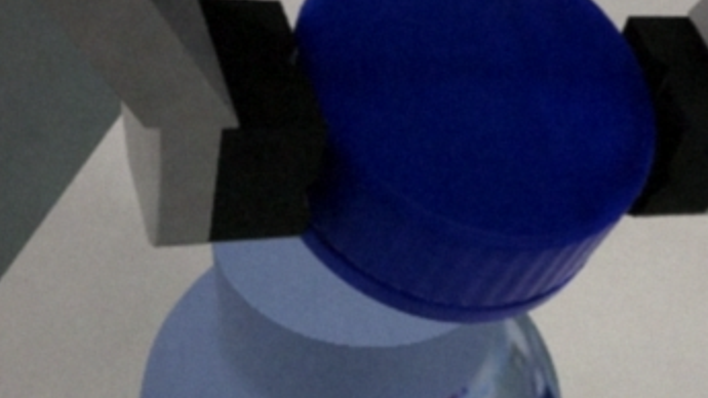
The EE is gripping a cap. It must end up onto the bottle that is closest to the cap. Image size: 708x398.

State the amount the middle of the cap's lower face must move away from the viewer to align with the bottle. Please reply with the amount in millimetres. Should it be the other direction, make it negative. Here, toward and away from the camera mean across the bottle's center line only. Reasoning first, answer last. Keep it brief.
Leading end at (439, 169), bottle at (363, 229)
Gap along the axis ≈ 5.4 mm
Pushed straight on, it lands at (436, 199)
Its miss has a component of 36.3 px away from the viewer
Scale that way ≈ 6.37 px/mm
Offset = 36.3 / 6.37 = 5.7 mm
Answer: -5.7

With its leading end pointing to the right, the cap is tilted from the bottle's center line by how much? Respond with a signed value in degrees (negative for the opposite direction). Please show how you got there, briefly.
Leading end at (439, 169)
10 mm back along its center line: (465, 120)
If it were straight, that would be at (446, 106)
The difference has a component of 20.0 px to the right
At about 9.16 px/mm, that's 20.0 / 9.16 = 2.2 mm
Its rear end leans asin(2.2 / 10) = 13° that way, so its leading end points to the left
Answer: -13

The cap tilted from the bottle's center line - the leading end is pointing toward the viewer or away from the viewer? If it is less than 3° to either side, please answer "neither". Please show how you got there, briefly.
Leading end at (439, 169)
10 mm back along its center line: (465, 120)
If it were straight, that would be at (446, 106)
The difference has a component of 9.9 px toward the viewer
At about 6.49 px/mm, that's 9.9 / 6.49 = 1.5 mm
Its rear end leans asin(1.5 / 10) = 9° that way, so its leading end points away from the viewer
Answer: away
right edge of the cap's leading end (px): (596, 206)
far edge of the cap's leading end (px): (451, 34)
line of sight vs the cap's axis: 37°
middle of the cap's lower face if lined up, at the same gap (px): (364, 198)
